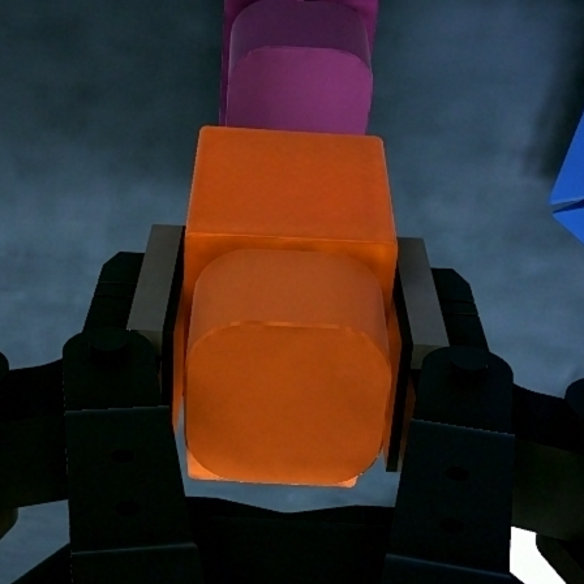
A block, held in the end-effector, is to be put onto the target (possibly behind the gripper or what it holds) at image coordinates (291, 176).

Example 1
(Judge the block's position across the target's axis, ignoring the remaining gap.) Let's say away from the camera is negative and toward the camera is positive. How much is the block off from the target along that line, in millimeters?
+1.8 mm
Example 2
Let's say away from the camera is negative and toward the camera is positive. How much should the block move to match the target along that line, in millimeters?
-1.8 mm
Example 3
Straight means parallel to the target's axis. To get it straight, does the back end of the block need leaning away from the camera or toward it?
Away from the camera
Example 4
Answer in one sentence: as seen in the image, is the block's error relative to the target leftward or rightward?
Its error is leftward.
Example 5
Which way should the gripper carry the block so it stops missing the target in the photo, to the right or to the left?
It should carry it to the right.
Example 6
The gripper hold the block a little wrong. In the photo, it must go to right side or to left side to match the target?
Right side
